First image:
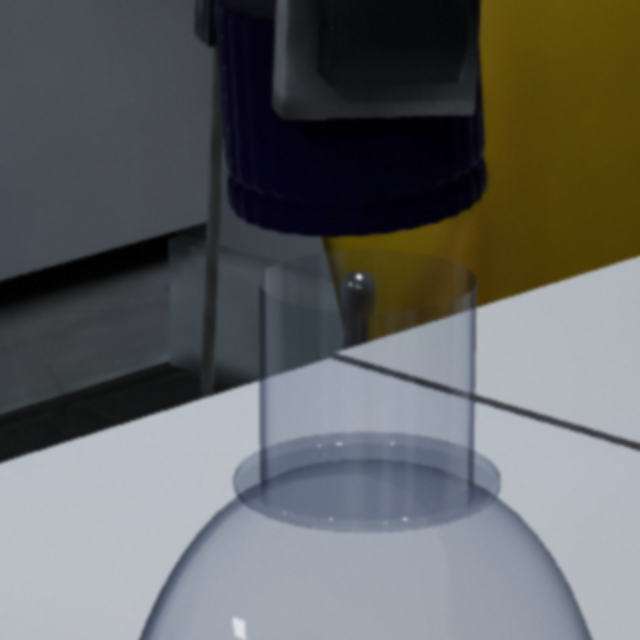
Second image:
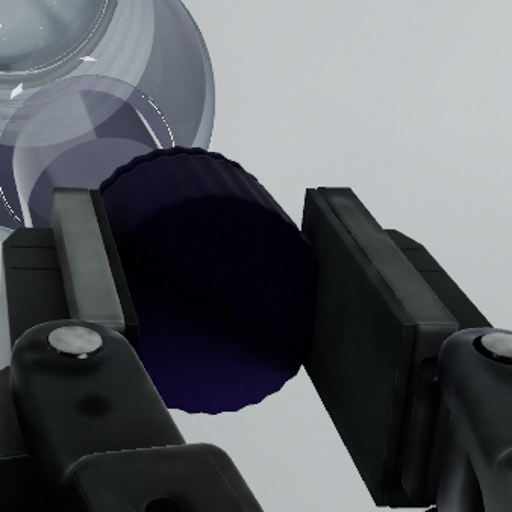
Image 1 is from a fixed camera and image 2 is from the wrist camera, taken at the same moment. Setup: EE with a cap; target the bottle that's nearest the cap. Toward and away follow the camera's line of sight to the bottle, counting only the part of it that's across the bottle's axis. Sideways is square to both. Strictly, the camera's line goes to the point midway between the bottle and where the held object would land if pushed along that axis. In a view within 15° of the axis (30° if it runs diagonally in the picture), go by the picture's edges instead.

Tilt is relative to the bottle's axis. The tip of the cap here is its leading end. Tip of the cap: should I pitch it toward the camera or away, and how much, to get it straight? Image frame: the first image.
Toward, 3°

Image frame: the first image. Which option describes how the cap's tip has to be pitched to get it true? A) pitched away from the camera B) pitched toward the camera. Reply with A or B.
B

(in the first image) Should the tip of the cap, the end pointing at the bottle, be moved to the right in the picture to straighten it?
No

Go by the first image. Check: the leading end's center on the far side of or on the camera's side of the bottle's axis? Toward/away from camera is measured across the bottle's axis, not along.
Far side

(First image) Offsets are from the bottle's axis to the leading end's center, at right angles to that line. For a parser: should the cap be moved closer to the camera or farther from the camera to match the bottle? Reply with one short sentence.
It should be moved closer to the camera.

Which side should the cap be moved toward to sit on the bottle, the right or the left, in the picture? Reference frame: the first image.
right
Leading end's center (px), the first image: [357, 198]
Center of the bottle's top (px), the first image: [366, 474]
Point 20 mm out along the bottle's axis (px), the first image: [367, 309]
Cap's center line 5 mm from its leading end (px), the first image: [355, 156]
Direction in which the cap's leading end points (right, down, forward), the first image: [0.08, 0.92, 0.38]
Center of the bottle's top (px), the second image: [87, 164]
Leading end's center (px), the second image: [177, 243]
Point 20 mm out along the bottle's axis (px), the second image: [104, 208]
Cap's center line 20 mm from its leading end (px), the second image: [205, 293]
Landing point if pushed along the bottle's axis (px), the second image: [140, 173]
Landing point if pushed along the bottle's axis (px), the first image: [357, 447]

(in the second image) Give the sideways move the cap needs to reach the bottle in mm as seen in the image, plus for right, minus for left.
-7.6 mm

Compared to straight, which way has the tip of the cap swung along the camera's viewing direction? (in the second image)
Away from the camera

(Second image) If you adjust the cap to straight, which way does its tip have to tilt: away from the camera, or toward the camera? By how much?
Toward the camera, 4 degrees
